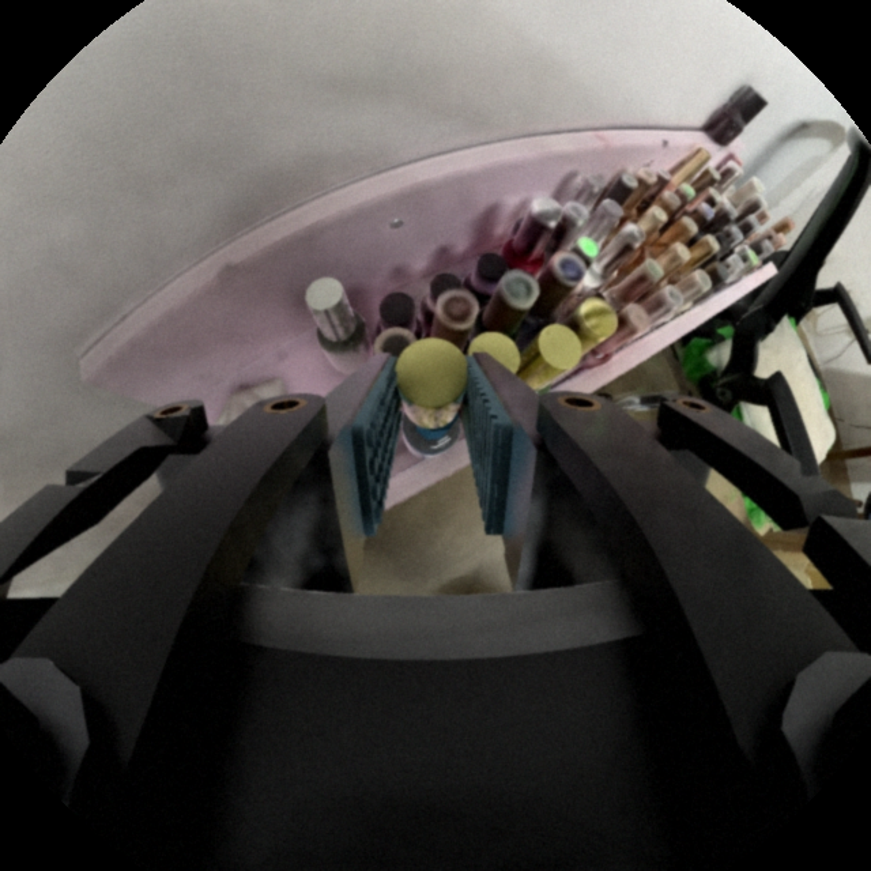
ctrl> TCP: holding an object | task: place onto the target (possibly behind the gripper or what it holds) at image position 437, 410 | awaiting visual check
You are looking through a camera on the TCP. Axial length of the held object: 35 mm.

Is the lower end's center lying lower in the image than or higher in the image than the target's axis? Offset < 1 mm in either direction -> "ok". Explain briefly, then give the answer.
Lower end at (431, 400), target at (437, 410)
Gap along the axis ≈ 2.1 mm
Pushed straight on, it lands at (431, 401)
Its miss has a component of 8.9 px toward the top of the picture
Scale that way ≈ 2.63 px/mm
Offset = 8.9 / 2.63 = 3.4 mm
So: higher
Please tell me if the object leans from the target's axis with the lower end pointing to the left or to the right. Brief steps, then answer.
Lower end at (431, 400)
30 mm back along its center line: (431, 376)
If it were straight, that would be at (437, 379)
The difference has a component of 5.5 px to the left
At about 3.48 px/mm, that's 5.5 / 3.48 = 1.6 mm
Its top leans asin(1.6 / 30) = 3° that way, so its lower end points to the right
So: right
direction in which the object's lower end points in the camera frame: [-0.02, 0.14, 0.99]
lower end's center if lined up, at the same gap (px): (438, 409)
